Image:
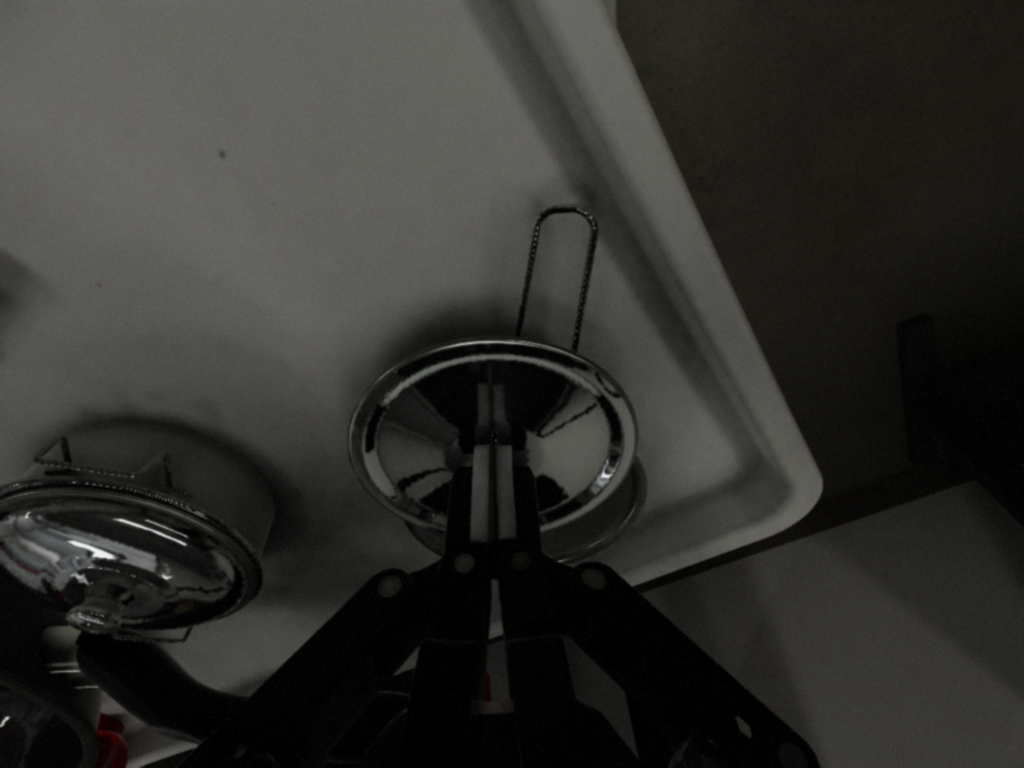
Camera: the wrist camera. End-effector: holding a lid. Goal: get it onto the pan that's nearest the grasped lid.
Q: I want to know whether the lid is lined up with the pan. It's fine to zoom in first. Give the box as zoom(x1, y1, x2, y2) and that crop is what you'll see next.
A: zoom(190, 50, 780, 640)
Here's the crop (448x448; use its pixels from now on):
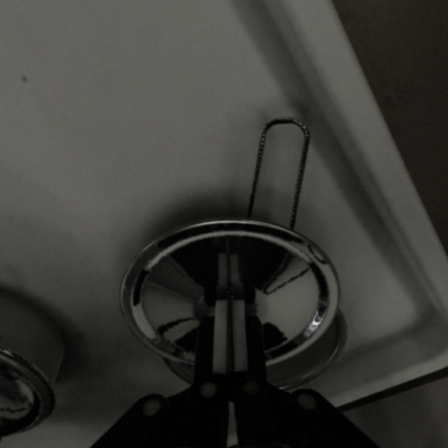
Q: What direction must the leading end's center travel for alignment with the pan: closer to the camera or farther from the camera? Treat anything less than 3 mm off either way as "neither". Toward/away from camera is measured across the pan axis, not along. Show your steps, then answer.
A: Leading end at (231, 304), pan at (253, 346)
Gap along the axis ≈ 1.9 mm
Pushed straight on, it lands at (231, 301)
Its miss has a component of 46.4 px closer to the camera
Scale that way ≈ 1.32 px/mm
Offset = 46.4 / 1.32 = 35.2 mm
Answer: Farther
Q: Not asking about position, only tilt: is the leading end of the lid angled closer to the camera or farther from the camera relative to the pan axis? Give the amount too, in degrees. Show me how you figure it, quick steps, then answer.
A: Leading end at (231, 304)
10 mm back along its center line: (231, 321)
If it were straight, that would be at (231, 321)
The difference has a component of 0.1 px farther from the camera
At about 1.5 px/mm, that's 0.1 / 1.5 = 0.1 mm
Its back end leans asin(0.1 / 10) = 1° that way, so its leading end points closer to the camera
Answer: Closer, 1°
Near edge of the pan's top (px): (251, 277)
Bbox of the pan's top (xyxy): [158, 278, 347, 396]
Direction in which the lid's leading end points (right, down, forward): [-0.05, -0.64, 0.77]
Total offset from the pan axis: 36.6 mm
